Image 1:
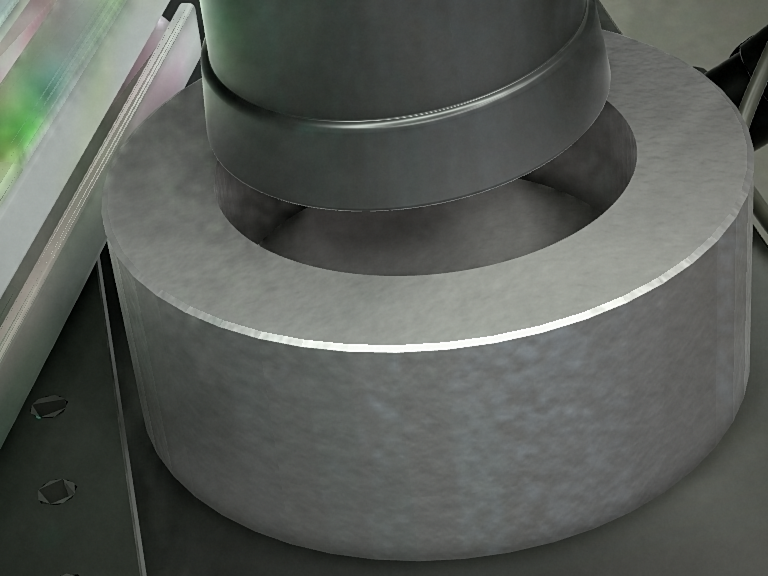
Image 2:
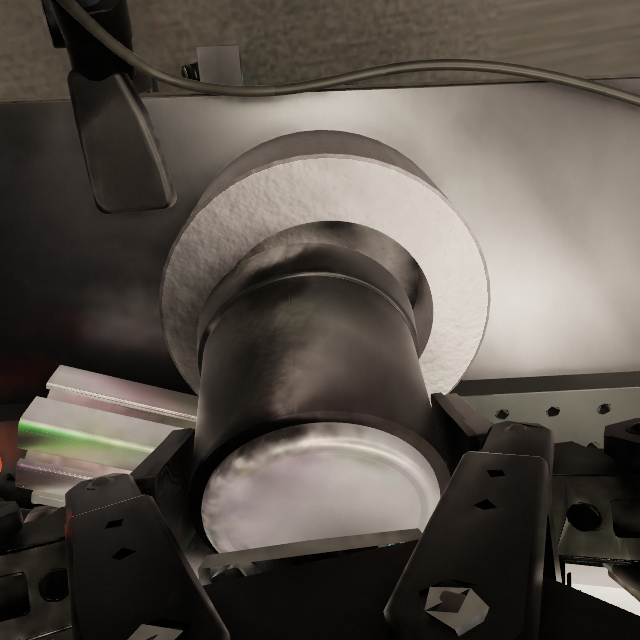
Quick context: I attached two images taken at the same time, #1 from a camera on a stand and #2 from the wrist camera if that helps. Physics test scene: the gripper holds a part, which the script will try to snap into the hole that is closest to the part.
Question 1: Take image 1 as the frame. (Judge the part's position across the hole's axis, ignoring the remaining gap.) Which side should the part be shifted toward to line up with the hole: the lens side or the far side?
the lens side

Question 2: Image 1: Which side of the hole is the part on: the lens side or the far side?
the far side

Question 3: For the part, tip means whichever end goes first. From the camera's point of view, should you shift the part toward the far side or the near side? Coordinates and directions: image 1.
The near side

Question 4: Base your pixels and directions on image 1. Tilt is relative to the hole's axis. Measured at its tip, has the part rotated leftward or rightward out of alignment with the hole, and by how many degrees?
Rightward, 3°

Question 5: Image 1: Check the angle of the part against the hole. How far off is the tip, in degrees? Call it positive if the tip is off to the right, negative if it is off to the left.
+3°

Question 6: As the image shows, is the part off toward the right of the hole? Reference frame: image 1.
No

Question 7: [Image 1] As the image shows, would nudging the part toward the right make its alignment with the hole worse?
No

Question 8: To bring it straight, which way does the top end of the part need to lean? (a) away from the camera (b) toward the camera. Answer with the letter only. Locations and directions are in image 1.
a

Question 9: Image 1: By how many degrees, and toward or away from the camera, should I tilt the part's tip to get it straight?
2 degrees, toward the camera.

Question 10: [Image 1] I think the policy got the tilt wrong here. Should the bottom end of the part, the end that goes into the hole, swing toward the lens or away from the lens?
toward
